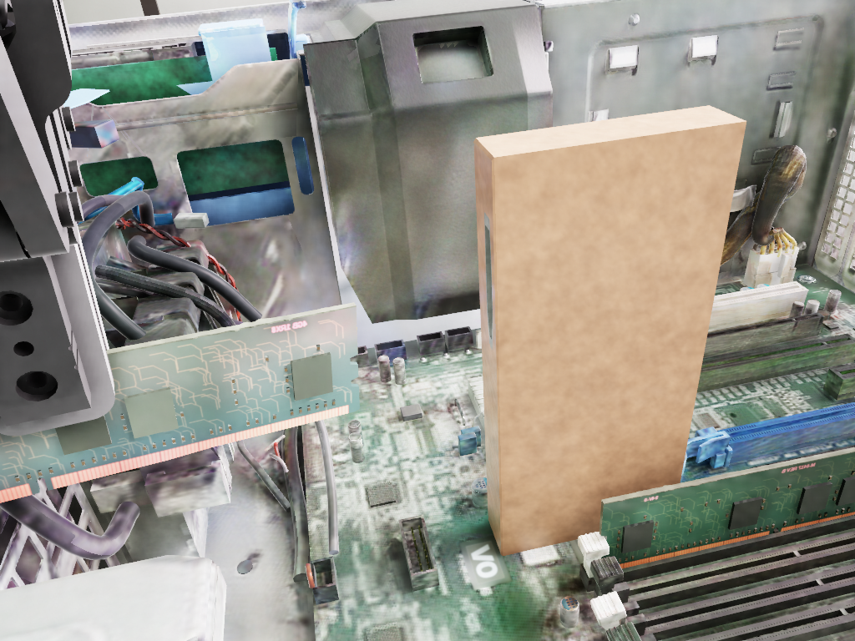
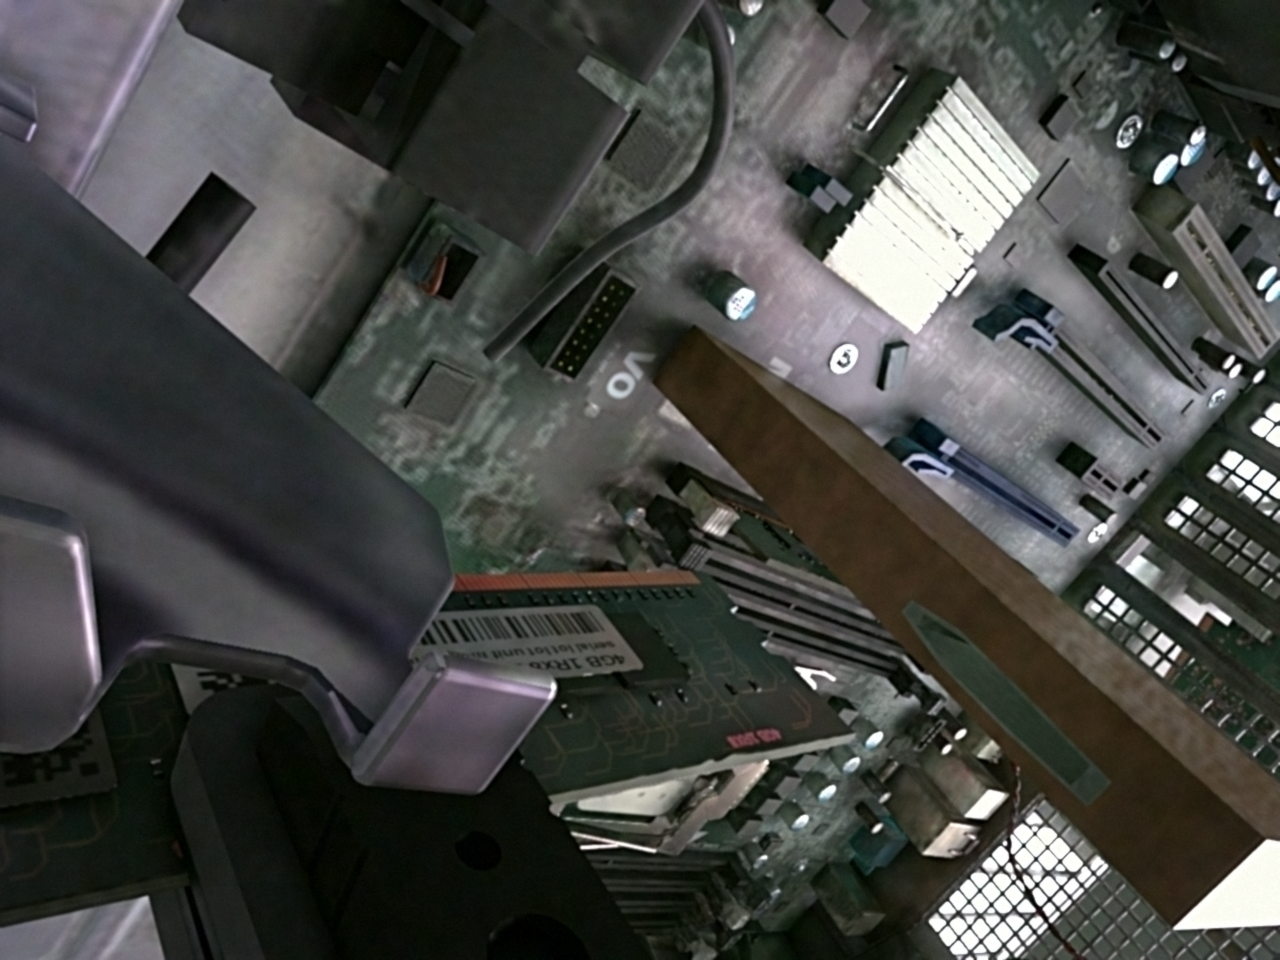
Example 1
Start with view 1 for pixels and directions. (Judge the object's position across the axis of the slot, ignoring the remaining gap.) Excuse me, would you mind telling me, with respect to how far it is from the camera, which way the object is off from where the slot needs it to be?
Too near the camera

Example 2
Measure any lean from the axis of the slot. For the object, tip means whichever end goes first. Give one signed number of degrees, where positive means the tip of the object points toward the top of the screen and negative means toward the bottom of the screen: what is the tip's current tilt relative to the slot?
2

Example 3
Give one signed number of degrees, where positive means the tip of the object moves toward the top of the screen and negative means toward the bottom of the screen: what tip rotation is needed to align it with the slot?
-2

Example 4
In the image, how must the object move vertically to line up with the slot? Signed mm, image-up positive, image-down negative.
+12.4 mm

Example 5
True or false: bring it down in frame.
False

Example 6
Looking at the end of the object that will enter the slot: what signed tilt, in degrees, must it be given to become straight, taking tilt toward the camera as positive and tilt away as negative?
14°

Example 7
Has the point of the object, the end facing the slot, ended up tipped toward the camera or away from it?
Away from it

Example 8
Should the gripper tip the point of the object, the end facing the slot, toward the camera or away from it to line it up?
Toward the camera
